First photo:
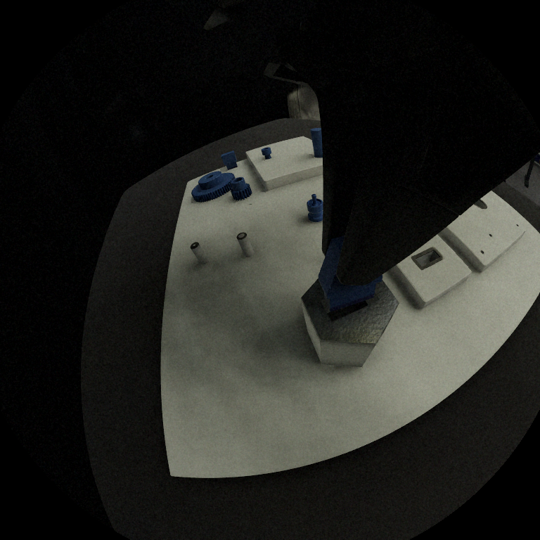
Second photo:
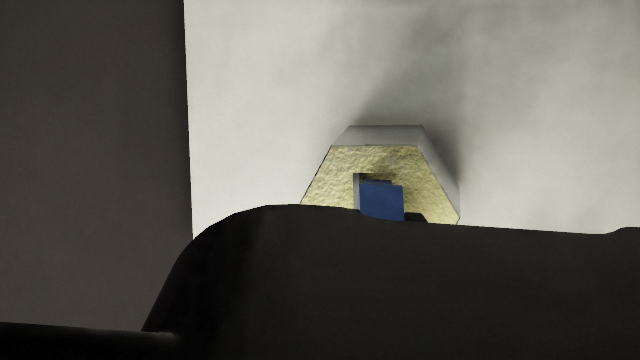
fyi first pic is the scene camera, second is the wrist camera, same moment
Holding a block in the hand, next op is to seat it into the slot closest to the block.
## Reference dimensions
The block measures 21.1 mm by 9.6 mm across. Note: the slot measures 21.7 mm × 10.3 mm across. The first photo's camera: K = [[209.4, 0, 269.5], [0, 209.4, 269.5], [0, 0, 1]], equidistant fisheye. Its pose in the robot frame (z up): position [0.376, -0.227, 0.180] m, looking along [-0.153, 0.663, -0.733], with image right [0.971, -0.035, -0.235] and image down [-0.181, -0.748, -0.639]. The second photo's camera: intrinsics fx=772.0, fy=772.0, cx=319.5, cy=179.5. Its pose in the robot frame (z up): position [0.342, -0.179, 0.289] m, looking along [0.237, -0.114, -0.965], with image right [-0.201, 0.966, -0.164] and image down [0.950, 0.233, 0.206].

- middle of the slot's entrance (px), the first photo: [350, 300]
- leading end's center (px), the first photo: [349, 298]
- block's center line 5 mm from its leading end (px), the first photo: [349, 289]
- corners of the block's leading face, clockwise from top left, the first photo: [324, 299], [366, 285], [373, 297], [330, 311]
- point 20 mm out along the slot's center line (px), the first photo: [354, 267]
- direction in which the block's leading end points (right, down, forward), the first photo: [0.23, 0.75, 0.62]
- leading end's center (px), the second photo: [374, 216]
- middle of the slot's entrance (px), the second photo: [374, 217]
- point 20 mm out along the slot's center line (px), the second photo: [366, 240]
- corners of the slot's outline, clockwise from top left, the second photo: [352, 172], [395, 173], [396, 260], [354, 259]
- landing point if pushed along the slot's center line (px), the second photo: [375, 214]
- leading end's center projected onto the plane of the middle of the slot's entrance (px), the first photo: [349, 300]

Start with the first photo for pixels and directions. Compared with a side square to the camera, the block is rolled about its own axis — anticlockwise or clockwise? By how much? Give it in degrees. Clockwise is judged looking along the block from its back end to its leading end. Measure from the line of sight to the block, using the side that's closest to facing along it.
anticlockwise, 26°

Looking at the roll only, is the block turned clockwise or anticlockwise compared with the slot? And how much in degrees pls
clockwise, 5°

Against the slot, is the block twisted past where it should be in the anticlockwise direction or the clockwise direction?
clockwise

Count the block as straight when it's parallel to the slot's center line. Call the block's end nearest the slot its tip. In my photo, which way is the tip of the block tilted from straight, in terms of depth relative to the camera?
Toward the camera

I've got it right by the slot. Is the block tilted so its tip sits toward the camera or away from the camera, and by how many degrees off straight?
Tip toward the camera, 8°
